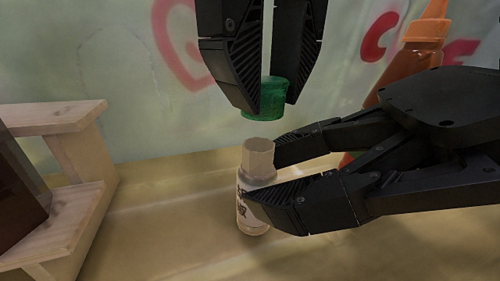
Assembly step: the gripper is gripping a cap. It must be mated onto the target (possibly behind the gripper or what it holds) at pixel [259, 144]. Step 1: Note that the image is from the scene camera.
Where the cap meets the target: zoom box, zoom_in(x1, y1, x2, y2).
zoom_in(190, 60, 300, 170)
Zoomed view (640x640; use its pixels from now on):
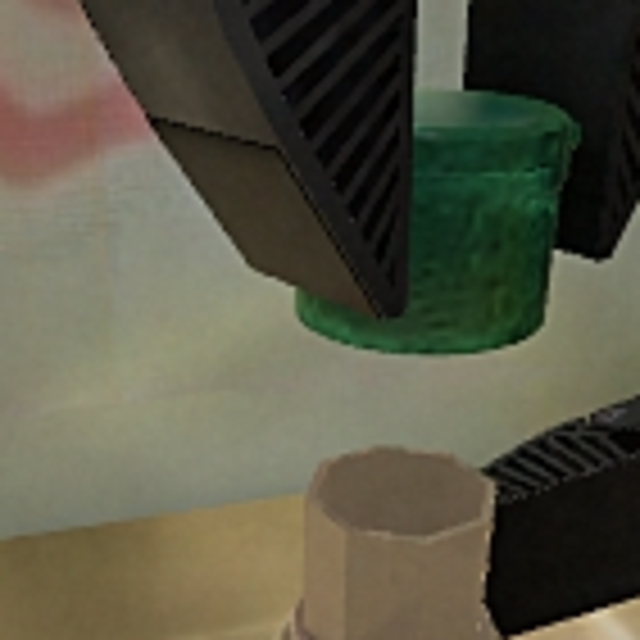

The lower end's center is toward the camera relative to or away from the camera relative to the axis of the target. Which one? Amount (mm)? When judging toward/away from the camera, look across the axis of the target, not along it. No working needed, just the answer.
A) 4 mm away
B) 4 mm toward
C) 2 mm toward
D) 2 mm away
A

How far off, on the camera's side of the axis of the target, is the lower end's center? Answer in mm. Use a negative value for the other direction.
-4
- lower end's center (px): [418, 311]
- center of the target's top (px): [402, 490]
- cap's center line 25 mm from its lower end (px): [428, 115]
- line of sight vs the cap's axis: 71°
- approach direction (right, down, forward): [-0.03, 0.87, 0.49]
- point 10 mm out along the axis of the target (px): [406, 427]
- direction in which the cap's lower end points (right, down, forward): [-0.02, 0.88, 0.47]
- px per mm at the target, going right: 7.0

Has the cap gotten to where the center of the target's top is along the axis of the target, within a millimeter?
no
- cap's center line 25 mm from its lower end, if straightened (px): [431, 116]
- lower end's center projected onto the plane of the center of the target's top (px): [407, 476]
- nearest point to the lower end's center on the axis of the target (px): [413, 321]
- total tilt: 1°
